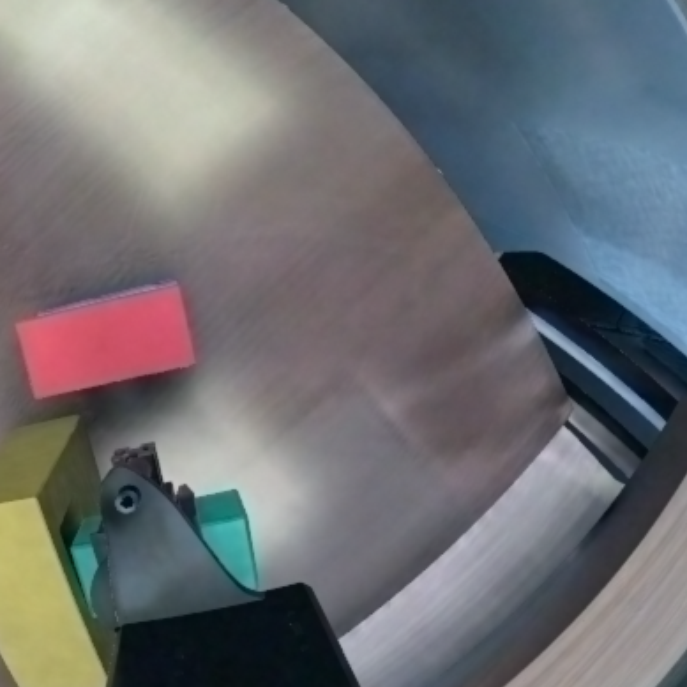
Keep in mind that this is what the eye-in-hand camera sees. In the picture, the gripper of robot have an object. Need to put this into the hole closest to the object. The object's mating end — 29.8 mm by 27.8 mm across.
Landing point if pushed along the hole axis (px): [84, 566]

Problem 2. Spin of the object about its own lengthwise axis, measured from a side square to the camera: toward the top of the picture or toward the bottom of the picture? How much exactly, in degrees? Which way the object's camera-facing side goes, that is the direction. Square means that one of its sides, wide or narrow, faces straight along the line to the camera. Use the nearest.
Down, 26°

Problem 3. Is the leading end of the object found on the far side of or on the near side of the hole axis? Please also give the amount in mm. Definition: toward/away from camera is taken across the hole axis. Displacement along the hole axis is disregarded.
Unclear from this view: probably between 3.0 mm to the near side and 8.0 mm to the far side. A closer look or another angle would help.
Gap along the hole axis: 1.0 mm
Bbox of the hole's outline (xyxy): [58, 490, 97, 608]
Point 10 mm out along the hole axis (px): [106, 543]
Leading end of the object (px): [86, 566]
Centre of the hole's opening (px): [80, 547]
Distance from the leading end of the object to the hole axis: 7.3 mm
